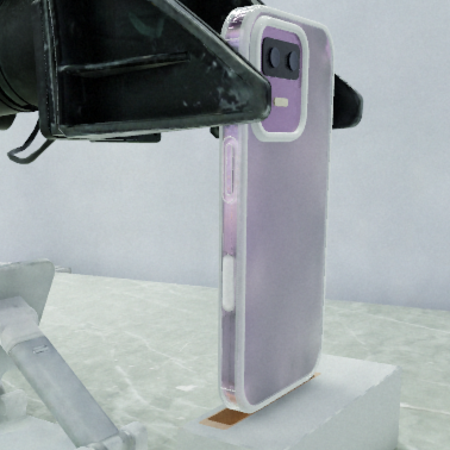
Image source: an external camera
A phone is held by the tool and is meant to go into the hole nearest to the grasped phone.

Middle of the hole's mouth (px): [266, 395]
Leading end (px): [274, 393]
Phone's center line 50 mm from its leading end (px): [277, 279]
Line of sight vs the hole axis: 71°
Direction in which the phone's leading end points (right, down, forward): [0.02, 0.98, 0.22]
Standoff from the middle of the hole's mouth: 1.8 mm
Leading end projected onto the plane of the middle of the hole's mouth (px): [274, 397]
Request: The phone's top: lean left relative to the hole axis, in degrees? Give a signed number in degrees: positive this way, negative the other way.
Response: 0
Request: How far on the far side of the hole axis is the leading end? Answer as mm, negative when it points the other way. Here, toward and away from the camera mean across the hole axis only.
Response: -1.6
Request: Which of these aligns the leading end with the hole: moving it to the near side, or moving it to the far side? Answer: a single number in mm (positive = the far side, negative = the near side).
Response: 1.6
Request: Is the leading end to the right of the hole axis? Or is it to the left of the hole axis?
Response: Right
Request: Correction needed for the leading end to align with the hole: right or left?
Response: Left
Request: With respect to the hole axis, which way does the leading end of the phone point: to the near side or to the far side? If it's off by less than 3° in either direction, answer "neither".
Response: neither
